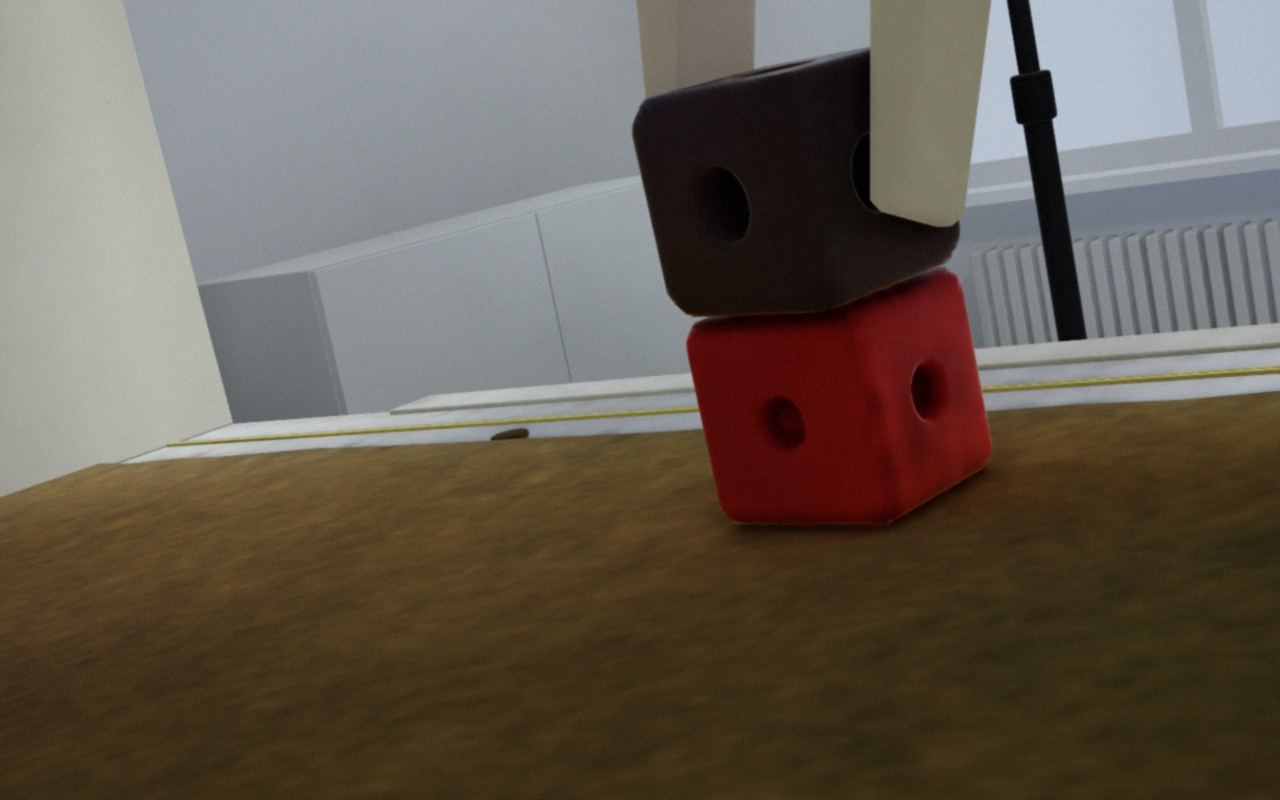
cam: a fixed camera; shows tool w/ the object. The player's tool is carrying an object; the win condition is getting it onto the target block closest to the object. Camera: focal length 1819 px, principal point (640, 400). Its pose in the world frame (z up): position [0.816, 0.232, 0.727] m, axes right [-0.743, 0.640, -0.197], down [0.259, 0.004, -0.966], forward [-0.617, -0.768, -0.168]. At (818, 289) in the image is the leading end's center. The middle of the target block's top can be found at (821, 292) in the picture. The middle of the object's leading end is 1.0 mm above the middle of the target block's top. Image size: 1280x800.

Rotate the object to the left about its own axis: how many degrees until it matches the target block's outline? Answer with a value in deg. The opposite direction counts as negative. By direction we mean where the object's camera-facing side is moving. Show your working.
Across its leading end, its midline runs from (742, 293) to (901, 285)
Matched to the target block, that would run from (733, 297) to (910, 281)
So it's rolled about 8° to the left
So: -8
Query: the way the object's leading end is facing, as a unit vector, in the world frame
[-0.04, -0.01, -1.00]
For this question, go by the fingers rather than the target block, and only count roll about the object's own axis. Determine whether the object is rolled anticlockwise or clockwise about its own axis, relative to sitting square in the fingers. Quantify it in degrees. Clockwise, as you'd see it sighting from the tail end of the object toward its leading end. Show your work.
Across its leading end, its midline runs from (742, 293) to (901, 285)
Square in the fingers, that would run from (732, 297) to (911, 281)
So it's rolled about 9° clockwise
So: clockwise, 9°
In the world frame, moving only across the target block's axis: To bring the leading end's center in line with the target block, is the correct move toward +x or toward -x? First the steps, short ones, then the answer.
Move to the right ≈ 0.3 mm, along [-0.71, 0.71, 0.00]
Move away from the viewer ≈ 4.2 mm, along [-0.71, -0.71, 0.00]
x: 0.3 × -0.71 + 4.2 × -0.71 = -3.2 mm
So: -x
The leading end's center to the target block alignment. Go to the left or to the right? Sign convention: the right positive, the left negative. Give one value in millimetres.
0.3
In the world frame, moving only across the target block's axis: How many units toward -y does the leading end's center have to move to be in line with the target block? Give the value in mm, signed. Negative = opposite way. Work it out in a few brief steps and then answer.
Move to the right ≈ 0.3 mm, along [-0.71, 0.71, 0.00]
Move away from the viewer ≈ 4.2 mm, along [-0.71, -0.71, 0.00]
y: 0.3 × 0.71 + 4.2 × -0.71 = -2.8 mm
So: 2.8
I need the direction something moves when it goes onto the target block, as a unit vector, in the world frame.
[0.00, 0.00, -1.00]
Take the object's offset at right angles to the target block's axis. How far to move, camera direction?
4.2 mm away from the camera.
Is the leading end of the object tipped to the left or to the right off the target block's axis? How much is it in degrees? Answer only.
right, 1°
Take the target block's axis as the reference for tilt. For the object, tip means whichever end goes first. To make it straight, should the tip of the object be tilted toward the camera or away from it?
The tip should be tilted 2° toward the camera.
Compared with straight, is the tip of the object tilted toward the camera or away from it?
The tip is tilted 2° away from the camera.
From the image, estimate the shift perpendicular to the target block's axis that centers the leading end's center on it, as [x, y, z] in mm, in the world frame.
[-3.2, -2.7, 0.0]
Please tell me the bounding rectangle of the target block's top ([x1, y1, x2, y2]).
[680, 262, 960, 321]
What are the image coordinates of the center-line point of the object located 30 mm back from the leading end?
(779, 97)
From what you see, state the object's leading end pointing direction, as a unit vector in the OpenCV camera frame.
[0.22, 0.96, 0.20]
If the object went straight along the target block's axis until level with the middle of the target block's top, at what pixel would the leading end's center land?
(819, 295)
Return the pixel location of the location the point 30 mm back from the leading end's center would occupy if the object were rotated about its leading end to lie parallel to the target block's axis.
(782, 96)
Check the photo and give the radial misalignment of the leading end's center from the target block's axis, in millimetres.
4.2 mm
